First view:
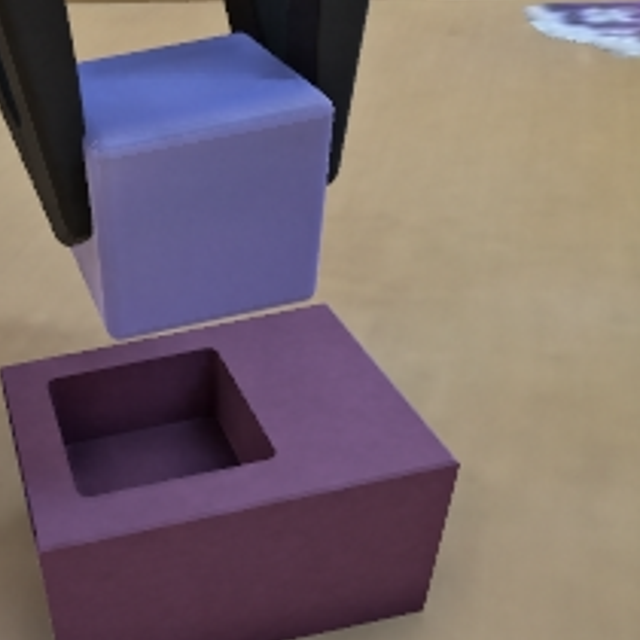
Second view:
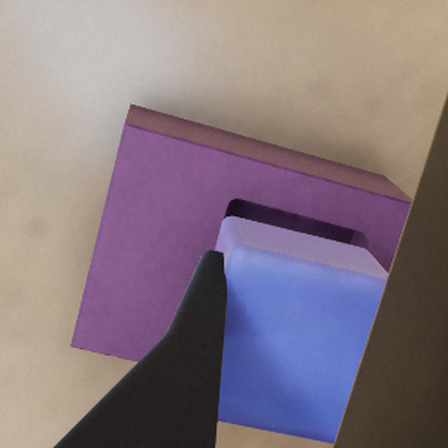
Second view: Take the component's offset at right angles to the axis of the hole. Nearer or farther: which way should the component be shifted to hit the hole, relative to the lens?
Farther
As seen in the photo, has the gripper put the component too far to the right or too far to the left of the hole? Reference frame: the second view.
It has put it too far to the left.
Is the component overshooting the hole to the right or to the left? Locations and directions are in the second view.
left
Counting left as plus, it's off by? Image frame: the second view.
2 mm
